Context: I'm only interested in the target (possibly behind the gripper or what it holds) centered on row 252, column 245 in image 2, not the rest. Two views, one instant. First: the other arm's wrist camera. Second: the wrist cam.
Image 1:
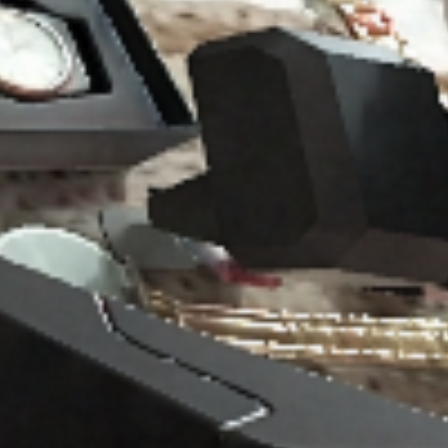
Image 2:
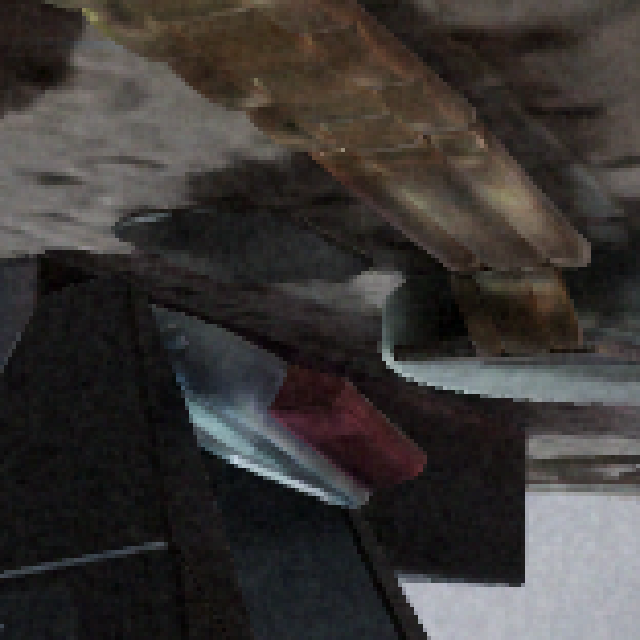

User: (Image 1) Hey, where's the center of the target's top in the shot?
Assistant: x=149, y=237
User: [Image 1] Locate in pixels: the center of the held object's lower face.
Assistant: x=207, y=238
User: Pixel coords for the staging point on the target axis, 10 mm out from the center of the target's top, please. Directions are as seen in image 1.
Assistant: x=171, y=229
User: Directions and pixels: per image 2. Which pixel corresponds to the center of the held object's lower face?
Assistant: x=243, y=368
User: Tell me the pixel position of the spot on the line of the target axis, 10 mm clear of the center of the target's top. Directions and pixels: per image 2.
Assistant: x=240, y=338
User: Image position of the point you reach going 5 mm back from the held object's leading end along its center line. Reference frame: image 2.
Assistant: x=222, y=410
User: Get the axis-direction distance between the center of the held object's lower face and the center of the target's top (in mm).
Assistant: 15 mm
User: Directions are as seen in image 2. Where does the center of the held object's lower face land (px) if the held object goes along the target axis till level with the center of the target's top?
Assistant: x=251, y=235
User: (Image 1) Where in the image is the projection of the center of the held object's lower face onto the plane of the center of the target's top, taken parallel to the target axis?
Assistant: x=172, y=251
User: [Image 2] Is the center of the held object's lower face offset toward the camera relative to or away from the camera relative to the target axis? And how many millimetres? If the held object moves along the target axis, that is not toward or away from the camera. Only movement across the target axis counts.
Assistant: toward, 8 mm
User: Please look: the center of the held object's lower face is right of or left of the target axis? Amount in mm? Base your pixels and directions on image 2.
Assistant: 0 mm
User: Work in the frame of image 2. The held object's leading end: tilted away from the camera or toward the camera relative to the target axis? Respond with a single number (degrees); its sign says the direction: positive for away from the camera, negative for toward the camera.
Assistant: 1
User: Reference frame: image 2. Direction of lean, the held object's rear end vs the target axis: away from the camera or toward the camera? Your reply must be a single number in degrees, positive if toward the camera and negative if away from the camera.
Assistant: 1
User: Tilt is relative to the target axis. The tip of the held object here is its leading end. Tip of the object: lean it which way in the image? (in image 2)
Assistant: Left
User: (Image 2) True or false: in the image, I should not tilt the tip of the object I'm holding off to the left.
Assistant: False
